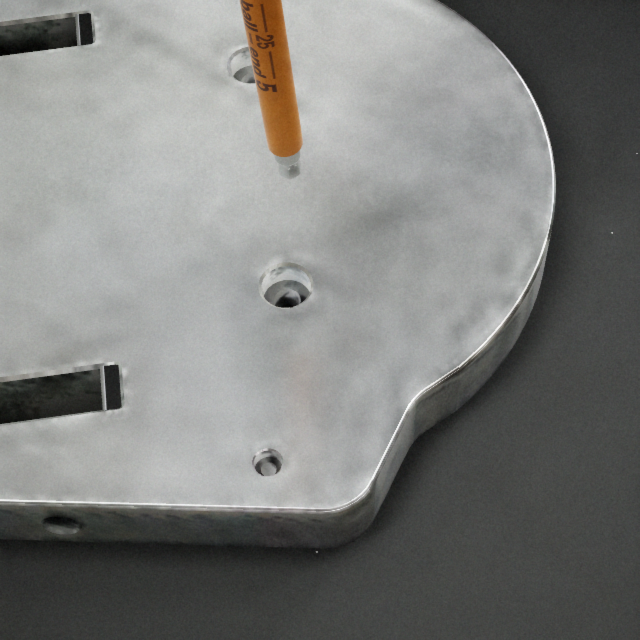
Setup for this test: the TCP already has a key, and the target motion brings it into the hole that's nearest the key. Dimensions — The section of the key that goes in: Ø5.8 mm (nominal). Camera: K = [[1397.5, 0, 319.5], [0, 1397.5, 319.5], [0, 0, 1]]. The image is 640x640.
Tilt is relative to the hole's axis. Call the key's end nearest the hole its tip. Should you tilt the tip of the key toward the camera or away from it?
toward
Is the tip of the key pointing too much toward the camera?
No
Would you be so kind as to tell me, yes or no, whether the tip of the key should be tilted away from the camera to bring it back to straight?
No
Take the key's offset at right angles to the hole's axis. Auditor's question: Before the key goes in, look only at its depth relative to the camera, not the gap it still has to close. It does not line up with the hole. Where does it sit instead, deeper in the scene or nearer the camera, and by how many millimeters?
Deeper in the scene, 9 mm
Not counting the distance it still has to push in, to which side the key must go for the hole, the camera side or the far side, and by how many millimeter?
To the camera side, 9 mm.
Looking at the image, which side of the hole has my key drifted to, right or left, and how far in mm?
Right, 3 mm
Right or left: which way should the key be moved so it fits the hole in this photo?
left
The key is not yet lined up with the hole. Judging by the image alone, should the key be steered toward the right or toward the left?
Toward the left
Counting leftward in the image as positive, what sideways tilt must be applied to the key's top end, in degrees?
-3°
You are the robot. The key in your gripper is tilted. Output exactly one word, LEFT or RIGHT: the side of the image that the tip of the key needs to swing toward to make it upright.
LEFT
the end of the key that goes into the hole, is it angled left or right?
right
